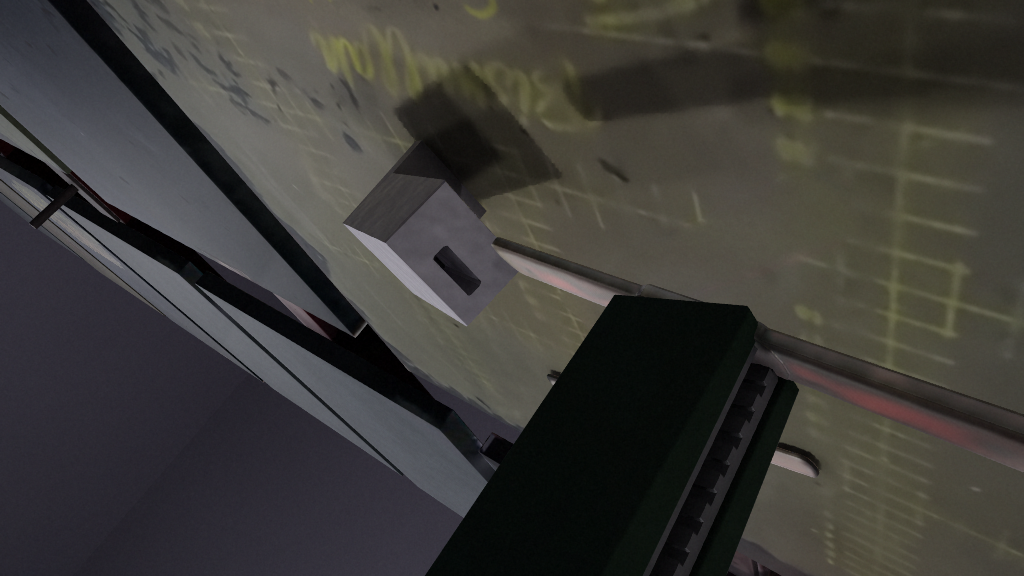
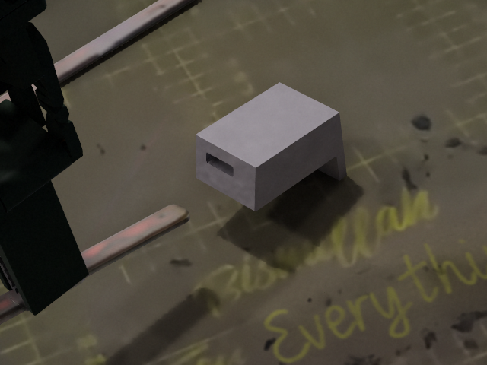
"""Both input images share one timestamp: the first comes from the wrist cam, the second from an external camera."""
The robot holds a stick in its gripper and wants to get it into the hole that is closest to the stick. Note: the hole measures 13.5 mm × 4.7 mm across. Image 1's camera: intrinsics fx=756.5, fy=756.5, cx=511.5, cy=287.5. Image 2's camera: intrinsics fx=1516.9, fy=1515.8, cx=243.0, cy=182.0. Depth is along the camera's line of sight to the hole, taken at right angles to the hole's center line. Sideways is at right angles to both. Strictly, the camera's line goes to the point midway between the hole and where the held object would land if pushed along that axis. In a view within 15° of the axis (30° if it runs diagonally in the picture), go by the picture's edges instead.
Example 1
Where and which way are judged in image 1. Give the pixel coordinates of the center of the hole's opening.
x=457, y=270

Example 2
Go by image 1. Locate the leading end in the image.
x=503, y=253

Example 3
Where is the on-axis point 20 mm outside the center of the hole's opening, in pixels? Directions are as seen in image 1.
x=489, y=284

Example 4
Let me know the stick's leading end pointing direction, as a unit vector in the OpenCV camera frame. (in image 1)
[-0.53, -0.23, 0.82]

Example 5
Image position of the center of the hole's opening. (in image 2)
x=219, y=164

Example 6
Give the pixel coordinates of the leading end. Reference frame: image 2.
x=185, y=209

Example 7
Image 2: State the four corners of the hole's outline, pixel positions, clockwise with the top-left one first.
x=206, y=151, x=233, y=167, x=233, y=177, x=206, y=162

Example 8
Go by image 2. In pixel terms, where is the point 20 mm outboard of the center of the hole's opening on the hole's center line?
x=181, y=189

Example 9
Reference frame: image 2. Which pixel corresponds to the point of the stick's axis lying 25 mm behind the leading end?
x=128, y=240

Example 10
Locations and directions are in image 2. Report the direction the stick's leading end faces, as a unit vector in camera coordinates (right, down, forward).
[0.77, -0.42, 0.47]

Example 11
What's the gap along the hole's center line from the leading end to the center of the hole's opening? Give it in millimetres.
21.7 mm

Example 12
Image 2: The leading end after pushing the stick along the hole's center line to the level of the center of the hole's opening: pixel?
x=226, y=182

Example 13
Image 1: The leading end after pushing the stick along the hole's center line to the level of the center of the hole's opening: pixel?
x=467, y=241

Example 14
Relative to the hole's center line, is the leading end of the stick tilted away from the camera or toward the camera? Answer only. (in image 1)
Toward

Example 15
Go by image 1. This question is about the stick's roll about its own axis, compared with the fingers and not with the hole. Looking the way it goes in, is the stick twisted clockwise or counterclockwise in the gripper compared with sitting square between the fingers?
It's twisted counterclockwise in the gripper.

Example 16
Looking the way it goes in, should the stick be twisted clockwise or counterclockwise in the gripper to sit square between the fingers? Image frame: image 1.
It should be twisted clockwise in the gripper.

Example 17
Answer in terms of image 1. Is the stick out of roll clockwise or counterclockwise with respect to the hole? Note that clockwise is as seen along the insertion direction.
Counterclockwise

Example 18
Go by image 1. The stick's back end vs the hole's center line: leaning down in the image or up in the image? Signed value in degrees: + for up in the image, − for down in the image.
-1

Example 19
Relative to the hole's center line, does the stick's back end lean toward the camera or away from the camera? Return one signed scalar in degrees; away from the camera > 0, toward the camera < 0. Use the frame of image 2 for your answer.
8

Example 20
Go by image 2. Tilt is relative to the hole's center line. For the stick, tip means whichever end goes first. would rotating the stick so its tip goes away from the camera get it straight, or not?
yes
